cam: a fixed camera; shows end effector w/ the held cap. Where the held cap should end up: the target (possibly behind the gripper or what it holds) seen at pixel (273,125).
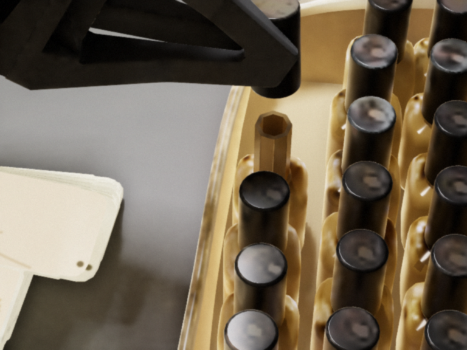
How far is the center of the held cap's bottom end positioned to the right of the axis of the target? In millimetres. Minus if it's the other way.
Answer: 0.0
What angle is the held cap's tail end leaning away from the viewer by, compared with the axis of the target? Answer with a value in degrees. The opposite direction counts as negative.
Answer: 12.5
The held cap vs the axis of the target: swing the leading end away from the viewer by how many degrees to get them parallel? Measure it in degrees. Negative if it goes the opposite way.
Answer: 12.5
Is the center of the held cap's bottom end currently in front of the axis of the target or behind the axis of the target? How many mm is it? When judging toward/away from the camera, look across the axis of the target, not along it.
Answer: 0.1 mm in front
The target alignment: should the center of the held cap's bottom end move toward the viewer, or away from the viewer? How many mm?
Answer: 0.1 mm away
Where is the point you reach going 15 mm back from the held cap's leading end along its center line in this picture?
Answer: (274, 44)
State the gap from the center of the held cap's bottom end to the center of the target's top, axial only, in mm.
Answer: 19.9
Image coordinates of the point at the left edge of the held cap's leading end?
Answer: (249, 84)
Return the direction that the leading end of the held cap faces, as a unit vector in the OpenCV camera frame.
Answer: [0.04, 0.76, 0.65]
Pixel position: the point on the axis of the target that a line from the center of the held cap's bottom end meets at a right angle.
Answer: (275, 84)
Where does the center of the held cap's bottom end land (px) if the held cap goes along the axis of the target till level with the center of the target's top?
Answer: (273, 125)
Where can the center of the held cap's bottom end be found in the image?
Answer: (275, 84)
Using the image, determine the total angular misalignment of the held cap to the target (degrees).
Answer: 12.9
